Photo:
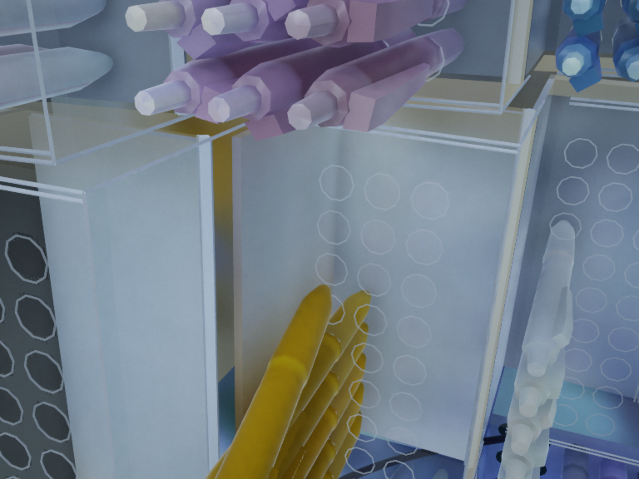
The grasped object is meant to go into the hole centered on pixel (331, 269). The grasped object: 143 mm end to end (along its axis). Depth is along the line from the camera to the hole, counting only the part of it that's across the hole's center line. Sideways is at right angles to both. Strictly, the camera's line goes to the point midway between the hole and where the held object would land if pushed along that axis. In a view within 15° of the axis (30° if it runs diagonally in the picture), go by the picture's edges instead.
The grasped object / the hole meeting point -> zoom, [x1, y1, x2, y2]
[230, 240, 350, 360]
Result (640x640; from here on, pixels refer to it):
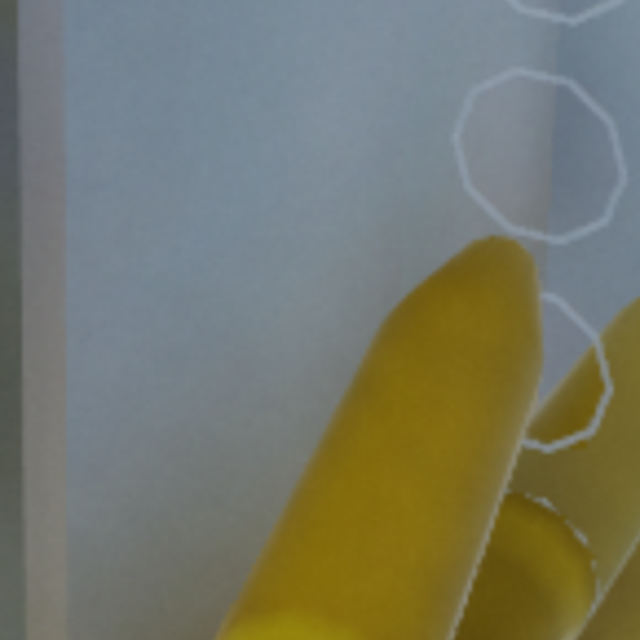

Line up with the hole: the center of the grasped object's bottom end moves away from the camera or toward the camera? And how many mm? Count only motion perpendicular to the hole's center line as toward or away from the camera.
Toward, 6 mm

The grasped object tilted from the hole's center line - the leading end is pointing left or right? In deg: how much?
Left, 10°

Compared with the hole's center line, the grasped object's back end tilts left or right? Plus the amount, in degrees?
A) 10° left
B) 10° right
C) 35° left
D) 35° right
B
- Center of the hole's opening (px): (539, 154)
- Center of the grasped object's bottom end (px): (507, 250)
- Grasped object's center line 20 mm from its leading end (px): (439, 412)
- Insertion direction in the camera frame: [0.38, -0.35, 0.86]
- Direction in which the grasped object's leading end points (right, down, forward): [0.22, -0.45, 0.87]
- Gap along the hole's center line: 3 mm
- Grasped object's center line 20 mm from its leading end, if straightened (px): (391, 382)
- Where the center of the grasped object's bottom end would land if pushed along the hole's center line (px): (522, 234)
